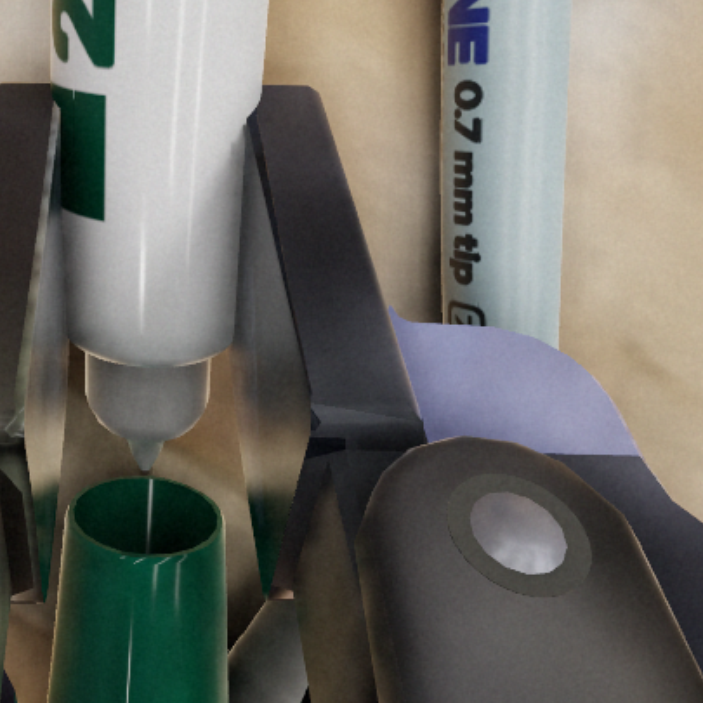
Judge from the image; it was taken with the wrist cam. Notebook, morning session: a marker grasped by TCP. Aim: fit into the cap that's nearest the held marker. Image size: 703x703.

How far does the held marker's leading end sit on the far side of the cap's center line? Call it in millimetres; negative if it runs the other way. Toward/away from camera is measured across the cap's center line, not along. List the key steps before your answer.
Leading end at [144, 467], cap at [145, 513]
Gap along the axis ≈ 3.7 mm
Pushed straight in, it lands at [143, 501]
Its miss has a component of 12.1 px to the far side
Scale that way ≈ 5.3 px/mm
Offset = 12.1 / 5.3 = 2.3 mm
Answer: +2.3
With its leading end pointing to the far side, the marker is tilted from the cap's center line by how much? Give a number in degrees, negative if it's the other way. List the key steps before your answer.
If it were straight, the marker would be seen about 63° from end-on
It's seen about 54° from end-on
Its rear end leans 63 - 54 = 9° to the near side, so its leading end points to the far side
Answer: +9
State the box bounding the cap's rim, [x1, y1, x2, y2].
[74, 478, 217, 555]
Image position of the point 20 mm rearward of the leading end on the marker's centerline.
[153, 282]
